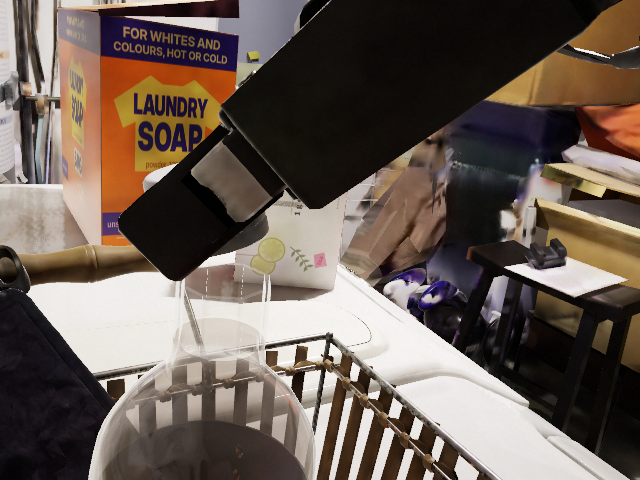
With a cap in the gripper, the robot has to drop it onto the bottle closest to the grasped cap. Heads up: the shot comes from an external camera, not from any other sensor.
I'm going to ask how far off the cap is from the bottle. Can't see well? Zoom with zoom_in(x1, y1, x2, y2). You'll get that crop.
zoom_in(120, 160, 300, 340)
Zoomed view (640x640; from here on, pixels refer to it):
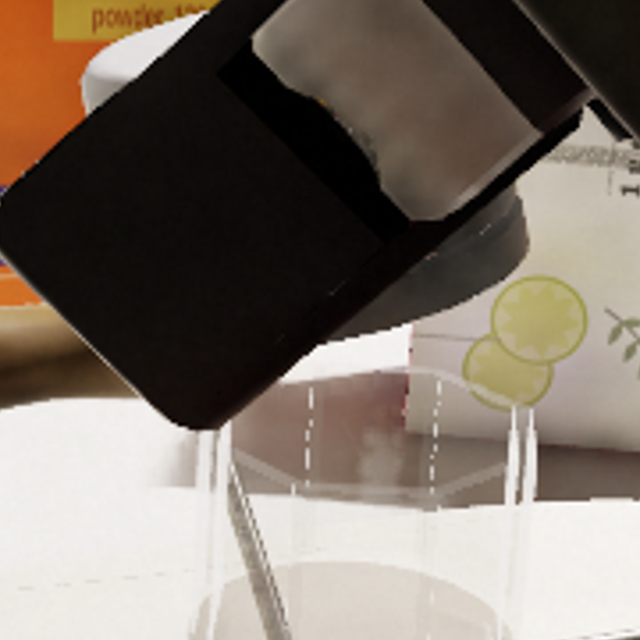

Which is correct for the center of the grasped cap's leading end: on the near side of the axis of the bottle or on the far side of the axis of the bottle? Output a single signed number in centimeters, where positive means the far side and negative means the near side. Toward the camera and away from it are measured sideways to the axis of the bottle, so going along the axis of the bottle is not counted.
1.2

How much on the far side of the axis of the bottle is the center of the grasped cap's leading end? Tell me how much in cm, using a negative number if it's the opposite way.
1.2

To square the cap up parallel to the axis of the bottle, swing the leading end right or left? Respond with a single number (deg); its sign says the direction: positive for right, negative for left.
-15

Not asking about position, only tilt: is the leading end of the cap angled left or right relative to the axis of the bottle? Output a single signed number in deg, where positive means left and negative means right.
-15

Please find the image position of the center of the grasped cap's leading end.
(334,277)

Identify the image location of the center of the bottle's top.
(370,423)

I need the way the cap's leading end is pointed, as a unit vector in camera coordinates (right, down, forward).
[0.13, 0.93, 0.35]

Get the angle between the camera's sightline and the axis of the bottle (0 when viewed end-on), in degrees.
67°

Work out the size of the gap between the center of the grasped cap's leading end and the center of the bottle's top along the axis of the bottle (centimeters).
0.7 cm

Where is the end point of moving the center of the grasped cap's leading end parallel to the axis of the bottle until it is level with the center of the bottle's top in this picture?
(328,363)
